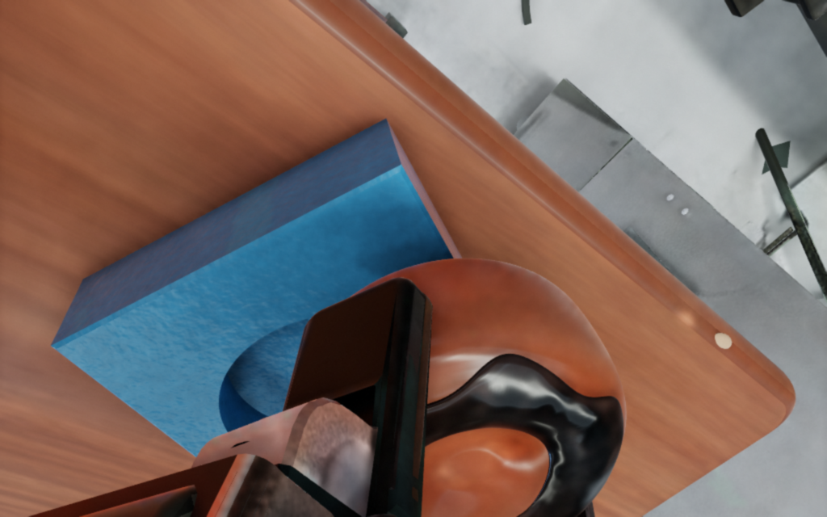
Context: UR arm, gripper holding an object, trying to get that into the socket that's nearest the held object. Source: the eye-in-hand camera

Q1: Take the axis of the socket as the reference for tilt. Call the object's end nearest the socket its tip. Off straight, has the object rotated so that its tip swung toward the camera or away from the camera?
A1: Away from the camera
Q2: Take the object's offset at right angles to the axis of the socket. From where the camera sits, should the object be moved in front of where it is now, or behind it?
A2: behind
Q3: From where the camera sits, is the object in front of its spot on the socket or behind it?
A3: in front
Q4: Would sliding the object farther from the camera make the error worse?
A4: No
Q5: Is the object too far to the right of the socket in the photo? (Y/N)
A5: Y
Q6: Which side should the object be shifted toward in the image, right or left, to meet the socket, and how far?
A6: Left, 25.2 mm
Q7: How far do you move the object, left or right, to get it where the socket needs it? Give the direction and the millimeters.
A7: 25.2 mm left
